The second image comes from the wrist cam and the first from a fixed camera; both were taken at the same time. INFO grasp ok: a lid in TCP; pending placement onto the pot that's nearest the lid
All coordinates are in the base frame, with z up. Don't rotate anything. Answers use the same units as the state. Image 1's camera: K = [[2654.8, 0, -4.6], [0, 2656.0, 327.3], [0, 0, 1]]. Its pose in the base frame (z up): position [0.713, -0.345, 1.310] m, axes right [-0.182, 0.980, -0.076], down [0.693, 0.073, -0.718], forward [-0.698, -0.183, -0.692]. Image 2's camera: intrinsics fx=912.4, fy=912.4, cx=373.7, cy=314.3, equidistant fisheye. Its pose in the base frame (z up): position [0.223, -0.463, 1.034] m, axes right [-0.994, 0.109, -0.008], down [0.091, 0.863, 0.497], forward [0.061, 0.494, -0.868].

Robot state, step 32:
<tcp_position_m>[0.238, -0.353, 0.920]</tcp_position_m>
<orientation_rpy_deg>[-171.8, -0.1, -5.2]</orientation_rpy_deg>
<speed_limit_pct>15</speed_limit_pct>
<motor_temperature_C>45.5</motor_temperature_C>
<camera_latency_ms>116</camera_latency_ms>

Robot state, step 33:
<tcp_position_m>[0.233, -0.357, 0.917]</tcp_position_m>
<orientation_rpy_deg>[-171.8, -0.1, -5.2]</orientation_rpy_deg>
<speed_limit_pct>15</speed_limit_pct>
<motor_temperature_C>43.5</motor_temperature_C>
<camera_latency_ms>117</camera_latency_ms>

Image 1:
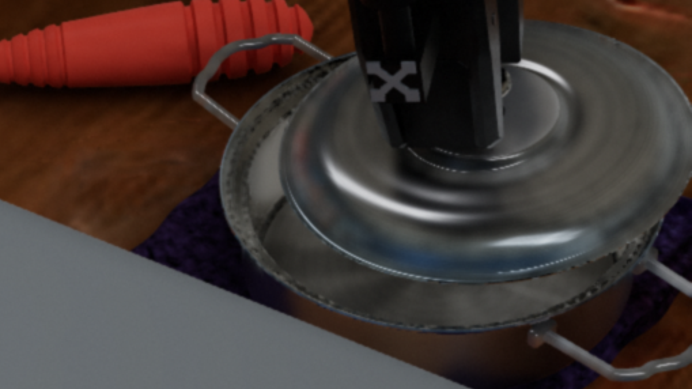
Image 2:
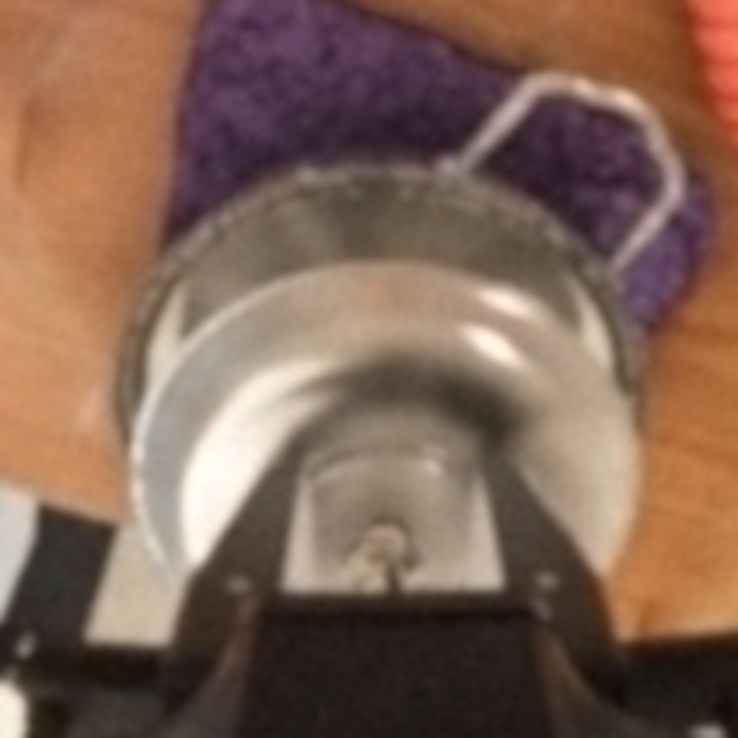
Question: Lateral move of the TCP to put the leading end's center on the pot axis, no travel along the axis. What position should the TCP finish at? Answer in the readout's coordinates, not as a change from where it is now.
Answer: [0.233, -0.367, 0.917]
